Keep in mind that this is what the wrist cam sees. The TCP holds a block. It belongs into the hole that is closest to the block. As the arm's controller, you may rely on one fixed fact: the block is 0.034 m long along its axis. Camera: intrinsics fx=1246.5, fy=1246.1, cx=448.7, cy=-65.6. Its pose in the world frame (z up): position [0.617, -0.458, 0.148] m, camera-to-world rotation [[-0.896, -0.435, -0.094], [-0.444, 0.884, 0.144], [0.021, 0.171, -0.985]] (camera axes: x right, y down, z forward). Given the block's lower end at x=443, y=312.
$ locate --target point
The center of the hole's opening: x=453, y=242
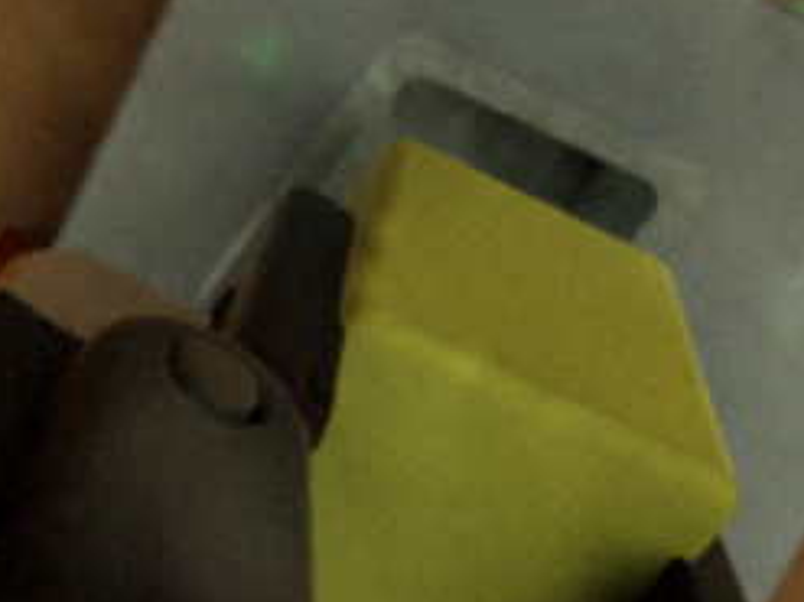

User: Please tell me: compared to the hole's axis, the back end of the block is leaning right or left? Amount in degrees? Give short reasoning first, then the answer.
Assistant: Leading end at x=443, y=312
30 mm back along its center line: x=425, y=517
If it were straight, that would be at x=450, y=520
The difference has a component of 24.9 px left
At about 14.73 px/mm, that's 24.9 / 14.73 = 1.7 mm
Its back end leans asin(1.7 / 30) = 3° that way, so its leading end points right
Final answer: Left, 3°
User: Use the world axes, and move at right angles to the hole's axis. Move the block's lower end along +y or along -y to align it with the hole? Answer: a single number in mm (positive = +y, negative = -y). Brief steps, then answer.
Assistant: Move right ≈ 1.3 mm, along [-0.88, -0.48, 0.00]
Move farther from the camera ≈ -0.4 mm, along [-0.48, 0.88, 0.00]
y: 1.3 × -0.48 + -0.4 × 0.88 = -1.0 mm
Final answer: -1.0
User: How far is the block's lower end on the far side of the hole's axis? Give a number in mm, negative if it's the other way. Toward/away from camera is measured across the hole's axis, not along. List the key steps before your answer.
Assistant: Leading end at x=443, y=312, hole at x=453, y=242
Gap along the axis ≈ 14.4 mm
Pushed straight in, it lands at x=441, y=247
Its miss has a component of 3.7 px farther from the camera
Scale that way ≈ 9.15 px/mm
Offset = 3.7 / 9.15 = 0.4 mm
Final answer: 0.4
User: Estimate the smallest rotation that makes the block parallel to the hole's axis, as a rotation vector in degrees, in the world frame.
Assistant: [1, -3, 0]
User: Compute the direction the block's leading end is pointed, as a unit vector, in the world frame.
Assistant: [-0.05, -0.02, -1.00]
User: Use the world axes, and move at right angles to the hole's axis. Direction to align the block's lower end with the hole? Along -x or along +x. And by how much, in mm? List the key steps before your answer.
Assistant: Move right ≈ 1.3 mm, along [-0.88, -0.48, 0.00]
Move farther from the camera ≈ -0.4 mm, along [-0.48, 0.88, 0.00]
x: 1.3 × -0.88 + -0.4 × -0.48 = -1.0 mm
Final answer: -x, 1.0 mm
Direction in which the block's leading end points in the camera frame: [0.04, -0.17, 0.99]
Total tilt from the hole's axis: 3°
